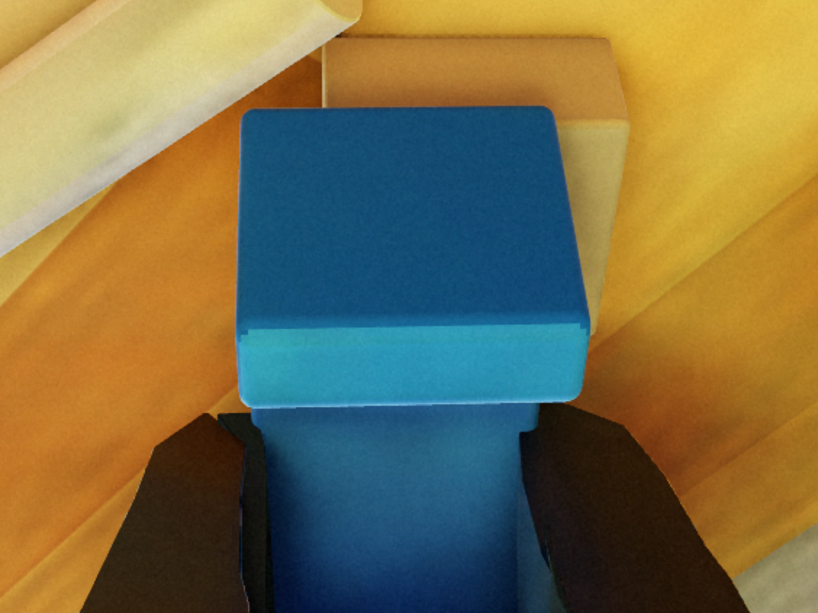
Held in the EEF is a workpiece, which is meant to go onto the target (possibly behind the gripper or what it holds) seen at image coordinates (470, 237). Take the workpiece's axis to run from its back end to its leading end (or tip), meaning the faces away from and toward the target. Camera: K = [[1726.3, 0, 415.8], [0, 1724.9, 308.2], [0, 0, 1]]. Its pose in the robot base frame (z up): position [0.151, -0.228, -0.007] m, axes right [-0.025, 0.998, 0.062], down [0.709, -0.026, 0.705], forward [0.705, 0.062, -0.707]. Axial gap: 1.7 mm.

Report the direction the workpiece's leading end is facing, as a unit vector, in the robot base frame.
[-0.01, 0.01, -1.00]
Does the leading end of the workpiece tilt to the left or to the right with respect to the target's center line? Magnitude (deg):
0 degrees
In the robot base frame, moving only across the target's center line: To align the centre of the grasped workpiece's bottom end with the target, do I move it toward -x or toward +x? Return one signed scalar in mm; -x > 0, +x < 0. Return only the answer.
10.8
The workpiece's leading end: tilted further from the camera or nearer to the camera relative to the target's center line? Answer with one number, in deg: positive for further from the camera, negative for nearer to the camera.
0
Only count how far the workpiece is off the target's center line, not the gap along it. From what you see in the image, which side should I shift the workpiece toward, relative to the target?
The right
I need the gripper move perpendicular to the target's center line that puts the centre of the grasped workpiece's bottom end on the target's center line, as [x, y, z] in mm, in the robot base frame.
[-10.8, 7.9, 0.0]
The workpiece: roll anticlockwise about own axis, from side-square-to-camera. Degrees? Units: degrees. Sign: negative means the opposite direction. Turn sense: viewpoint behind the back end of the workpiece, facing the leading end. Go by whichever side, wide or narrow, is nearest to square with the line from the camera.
-4
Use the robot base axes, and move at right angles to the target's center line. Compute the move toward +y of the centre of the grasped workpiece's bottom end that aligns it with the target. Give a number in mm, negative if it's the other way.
7.9
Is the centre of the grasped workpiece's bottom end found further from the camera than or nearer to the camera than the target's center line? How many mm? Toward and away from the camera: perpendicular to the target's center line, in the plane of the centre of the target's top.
Further, 9.9 mm
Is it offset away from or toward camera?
Away
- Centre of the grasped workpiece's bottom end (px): (391, 326)
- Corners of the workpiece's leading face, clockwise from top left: (239, 100), (554, 97), (509, 503), (261, 509)
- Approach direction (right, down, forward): [-0.06, -0.70, 0.71]
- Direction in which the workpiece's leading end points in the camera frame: [-0.06, -0.71, 0.70]
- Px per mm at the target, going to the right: 9.9
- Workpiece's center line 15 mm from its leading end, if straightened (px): (399, 435)
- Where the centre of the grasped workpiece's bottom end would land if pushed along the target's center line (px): (390, 315)
